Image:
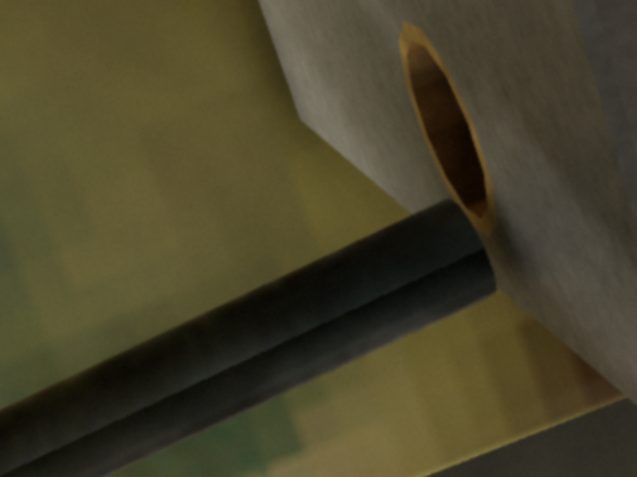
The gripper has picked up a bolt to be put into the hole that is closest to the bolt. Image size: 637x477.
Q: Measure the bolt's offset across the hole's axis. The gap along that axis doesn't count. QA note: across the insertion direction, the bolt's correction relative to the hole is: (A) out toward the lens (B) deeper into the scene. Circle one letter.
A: B
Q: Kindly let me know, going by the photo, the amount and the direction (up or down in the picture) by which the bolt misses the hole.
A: Down, 6.4 mm
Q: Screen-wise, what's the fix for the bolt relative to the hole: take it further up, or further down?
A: Take it further up on the screen.
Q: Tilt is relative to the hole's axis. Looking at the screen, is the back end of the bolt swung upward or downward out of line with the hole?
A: downward
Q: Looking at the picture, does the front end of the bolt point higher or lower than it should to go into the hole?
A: higher
